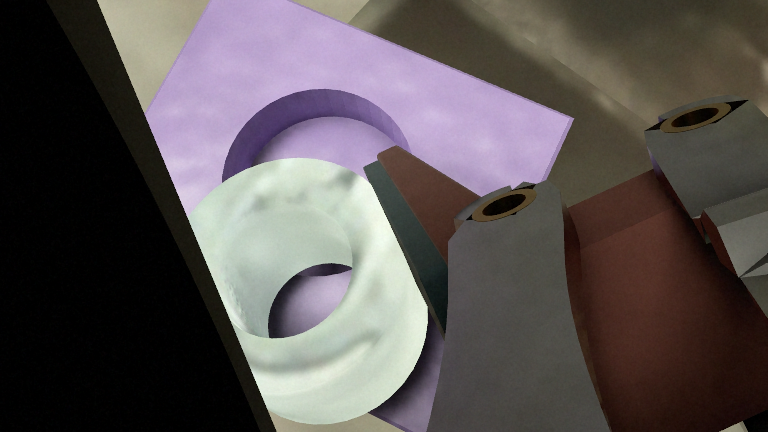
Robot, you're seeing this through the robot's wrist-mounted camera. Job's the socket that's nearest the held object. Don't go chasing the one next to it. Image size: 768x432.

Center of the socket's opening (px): (317, 179)
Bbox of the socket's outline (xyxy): [222, 89, 414, 275]
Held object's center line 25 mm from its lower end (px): (286, 273)
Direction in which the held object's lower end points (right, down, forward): [0.17, 0.41, 0.90]
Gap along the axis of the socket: 11 mm
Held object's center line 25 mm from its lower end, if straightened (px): (302, 301)
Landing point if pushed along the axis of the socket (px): (333, 325)
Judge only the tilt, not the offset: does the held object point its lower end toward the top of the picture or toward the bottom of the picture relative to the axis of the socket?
Down
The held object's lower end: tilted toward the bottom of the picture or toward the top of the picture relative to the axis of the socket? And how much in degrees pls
Down, 10.4°
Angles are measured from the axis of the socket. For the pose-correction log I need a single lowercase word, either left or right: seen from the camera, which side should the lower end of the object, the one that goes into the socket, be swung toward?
left
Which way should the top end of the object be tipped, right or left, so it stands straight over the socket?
It should be tipped right.
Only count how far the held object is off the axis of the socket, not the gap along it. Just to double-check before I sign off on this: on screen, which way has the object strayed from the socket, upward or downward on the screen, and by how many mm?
Downward, 30 mm
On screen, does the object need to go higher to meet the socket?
Yes
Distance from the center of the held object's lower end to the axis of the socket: 30 mm
